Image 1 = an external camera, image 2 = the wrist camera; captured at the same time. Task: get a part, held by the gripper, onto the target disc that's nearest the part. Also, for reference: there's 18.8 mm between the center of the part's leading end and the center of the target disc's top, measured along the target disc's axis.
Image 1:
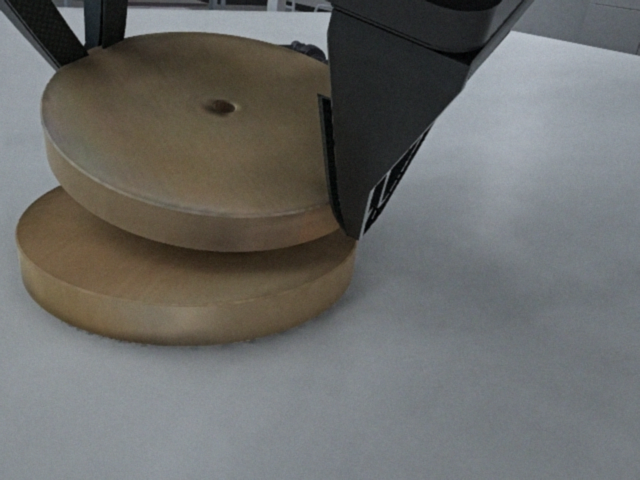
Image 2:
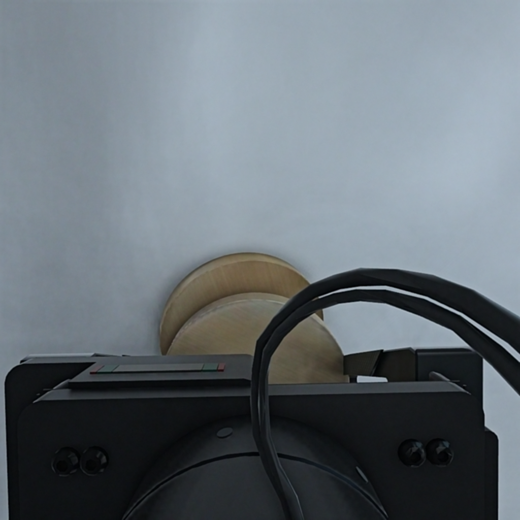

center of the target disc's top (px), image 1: x=196, y=215
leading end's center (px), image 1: x=221, y=140
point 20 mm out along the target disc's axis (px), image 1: x=196, y=146
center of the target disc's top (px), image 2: x=246, y=337
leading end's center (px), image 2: x=254, y=377
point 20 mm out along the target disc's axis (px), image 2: x=254, y=360
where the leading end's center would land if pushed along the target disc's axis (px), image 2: x=247, y=354
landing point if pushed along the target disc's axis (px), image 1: x=220, y=202
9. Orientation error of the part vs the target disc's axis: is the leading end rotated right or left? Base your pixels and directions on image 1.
left
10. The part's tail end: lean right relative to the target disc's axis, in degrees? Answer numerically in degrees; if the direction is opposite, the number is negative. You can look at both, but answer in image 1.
2
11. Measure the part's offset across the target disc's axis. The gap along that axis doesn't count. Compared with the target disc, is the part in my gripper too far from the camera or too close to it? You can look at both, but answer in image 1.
It's too far from the camera.
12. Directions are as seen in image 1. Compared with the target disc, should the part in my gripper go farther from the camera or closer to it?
It should go closer to the camera.
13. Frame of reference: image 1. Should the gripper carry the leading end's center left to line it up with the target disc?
yes
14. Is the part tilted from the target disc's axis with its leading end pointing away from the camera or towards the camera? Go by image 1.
away
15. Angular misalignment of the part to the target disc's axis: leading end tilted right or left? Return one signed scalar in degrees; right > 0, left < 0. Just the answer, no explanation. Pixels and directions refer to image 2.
9
